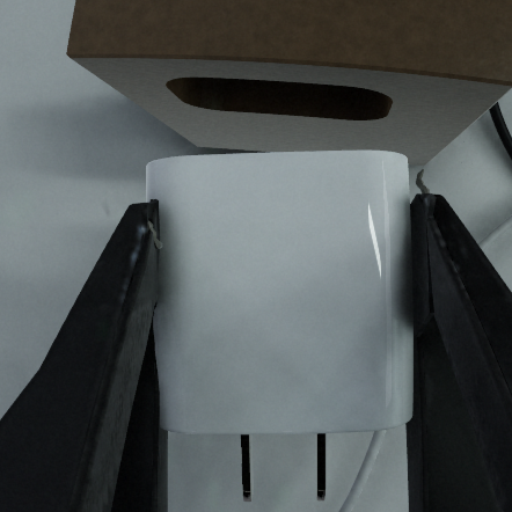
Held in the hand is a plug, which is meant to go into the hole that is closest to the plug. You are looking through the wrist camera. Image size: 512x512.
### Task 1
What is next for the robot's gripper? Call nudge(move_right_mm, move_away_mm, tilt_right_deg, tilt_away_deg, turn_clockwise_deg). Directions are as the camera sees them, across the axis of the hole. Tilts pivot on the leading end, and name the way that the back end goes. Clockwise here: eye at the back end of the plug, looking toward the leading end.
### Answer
nudge(-0.6, 13.6, -7, 3, -4)
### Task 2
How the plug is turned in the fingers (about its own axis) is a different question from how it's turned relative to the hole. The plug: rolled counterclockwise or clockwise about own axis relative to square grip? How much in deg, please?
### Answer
counterclockwise, 4°
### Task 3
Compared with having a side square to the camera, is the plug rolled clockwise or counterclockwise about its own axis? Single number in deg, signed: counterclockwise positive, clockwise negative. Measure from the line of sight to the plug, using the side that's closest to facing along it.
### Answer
1
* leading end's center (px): (277, 166)
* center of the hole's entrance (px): (280, 99)
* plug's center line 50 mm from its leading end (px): (283, 456)
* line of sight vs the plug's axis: 80°
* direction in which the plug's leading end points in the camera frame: [-0.02, -1.00, 0.04]
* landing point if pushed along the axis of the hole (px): (285, 82)
